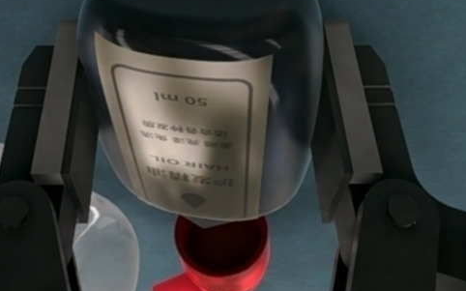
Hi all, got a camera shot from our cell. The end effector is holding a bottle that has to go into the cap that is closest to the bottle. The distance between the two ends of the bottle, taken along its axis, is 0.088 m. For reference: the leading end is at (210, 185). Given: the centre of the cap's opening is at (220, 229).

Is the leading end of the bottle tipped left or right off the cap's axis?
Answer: Left
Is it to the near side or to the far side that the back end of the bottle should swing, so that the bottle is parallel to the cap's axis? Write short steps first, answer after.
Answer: Leading end at (210, 185)
50 mm back along its center line: (204, 95)
If it were straight, that would be at (187, 83)
The difference has a component of 14.4 px to the near side
At about 3.41 px/mm, that's 14.4 / 3.41 = 4.2 mm
Its back end leans asin(4.2 / 50) = 5° that way, so its leading end points to the far side
Answer: Far side
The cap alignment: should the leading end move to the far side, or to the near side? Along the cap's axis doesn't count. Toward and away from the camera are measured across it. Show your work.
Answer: Leading end at (210, 185), cap at (220, 229)
Gap along the axis ≈ 27.5 mm
Pushed straight in, it lands at (219, 225)
Its miss has a component of 4.6 px to the far side
Scale that way ≈ 2.86 px/mm
Offset = 4.6 / 2.86 = 1.6 mm
Answer: Near side
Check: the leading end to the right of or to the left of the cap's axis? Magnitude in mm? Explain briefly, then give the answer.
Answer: Leading end at (210, 185), cap at (220, 229)
Gap along the axis ≈ 27.5 mm
Pushed straight in, it lands at (219, 225)
Its miss has a component of 0.1 px left
Scale that way ≈ 3.01 px/mm
Offset = 0.1 / 3.01 = 0.0 mm
Answer: 0.0 mm
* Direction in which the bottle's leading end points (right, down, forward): [0.05, 0.60, 0.80]
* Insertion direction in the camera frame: [0.12, 0.66, 0.74]
